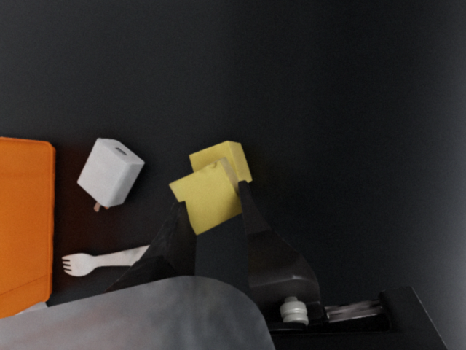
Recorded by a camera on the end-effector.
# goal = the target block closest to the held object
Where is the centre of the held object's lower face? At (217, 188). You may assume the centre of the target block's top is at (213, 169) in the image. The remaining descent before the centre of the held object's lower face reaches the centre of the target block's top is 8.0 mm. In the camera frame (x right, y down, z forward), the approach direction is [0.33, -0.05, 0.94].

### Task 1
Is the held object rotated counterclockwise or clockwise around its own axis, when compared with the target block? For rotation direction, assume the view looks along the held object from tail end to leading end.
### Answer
Counterclockwise
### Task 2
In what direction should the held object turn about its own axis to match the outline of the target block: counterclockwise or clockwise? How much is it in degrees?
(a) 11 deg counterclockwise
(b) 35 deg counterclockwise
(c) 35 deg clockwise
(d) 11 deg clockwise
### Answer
d
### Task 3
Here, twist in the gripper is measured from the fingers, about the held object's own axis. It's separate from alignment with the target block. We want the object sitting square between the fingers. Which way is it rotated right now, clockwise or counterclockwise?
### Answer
Right now it's rotated counterclockwise, by 14°.
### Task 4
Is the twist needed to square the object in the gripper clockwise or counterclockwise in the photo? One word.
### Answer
clockwise
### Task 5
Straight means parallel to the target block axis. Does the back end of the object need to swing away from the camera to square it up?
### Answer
Yes
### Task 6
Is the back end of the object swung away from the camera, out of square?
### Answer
No
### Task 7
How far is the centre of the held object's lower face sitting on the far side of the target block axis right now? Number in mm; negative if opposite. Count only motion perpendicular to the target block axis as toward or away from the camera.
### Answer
-3.7
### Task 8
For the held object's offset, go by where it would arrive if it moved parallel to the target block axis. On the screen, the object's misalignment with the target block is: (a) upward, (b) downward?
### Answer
(b) downward
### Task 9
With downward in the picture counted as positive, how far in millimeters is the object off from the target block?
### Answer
+14.0 mm
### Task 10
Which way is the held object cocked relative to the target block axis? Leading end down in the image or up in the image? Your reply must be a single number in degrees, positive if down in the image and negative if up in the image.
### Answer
-6
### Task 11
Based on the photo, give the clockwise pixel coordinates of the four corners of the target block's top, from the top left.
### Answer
(188, 154), (227, 140), (240, 185), (200, 196)
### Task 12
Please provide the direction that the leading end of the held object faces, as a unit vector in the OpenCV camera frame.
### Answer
[0.11, -0.12, 0.99]
